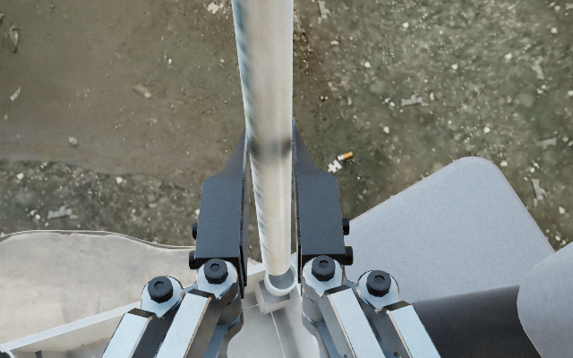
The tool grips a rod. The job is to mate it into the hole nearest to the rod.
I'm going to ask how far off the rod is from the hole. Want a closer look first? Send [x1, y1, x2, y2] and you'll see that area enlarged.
[230, 220, 330, 320]
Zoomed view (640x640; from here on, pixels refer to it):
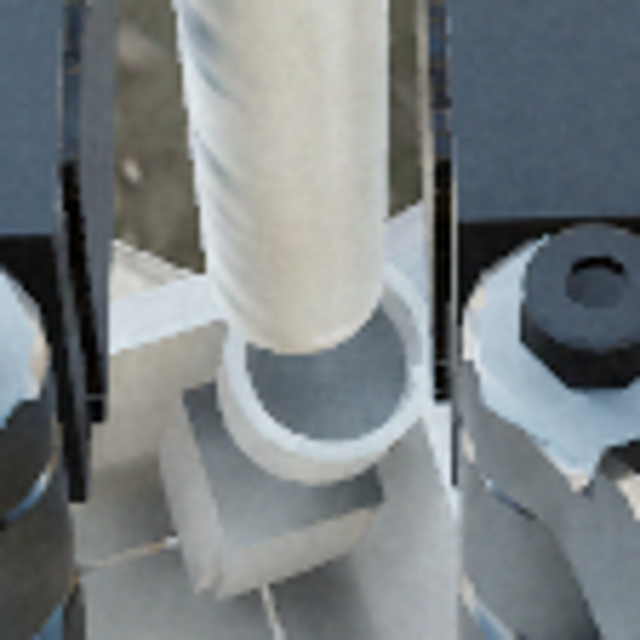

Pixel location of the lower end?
[296, 270]

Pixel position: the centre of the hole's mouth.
[333, 354]

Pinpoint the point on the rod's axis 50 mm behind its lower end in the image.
[283, 24]

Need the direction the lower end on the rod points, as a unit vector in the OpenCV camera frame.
[0.00, 0.46, 0.89]

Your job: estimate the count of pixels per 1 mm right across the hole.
11.7

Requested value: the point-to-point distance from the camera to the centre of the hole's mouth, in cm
31.6 cm

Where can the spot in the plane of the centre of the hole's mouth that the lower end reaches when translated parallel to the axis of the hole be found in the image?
[286, 297]

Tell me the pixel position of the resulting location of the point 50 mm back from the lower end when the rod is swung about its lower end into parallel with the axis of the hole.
[329, 186]

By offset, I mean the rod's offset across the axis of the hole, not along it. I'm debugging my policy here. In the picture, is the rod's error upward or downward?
Upward

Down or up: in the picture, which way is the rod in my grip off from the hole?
up

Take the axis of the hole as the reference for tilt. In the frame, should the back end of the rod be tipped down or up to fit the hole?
down

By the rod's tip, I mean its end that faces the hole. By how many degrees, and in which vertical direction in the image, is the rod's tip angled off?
13° down

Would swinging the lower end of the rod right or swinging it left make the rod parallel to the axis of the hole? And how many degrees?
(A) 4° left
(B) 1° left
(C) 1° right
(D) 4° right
A

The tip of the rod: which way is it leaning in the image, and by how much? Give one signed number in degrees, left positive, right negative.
-4°
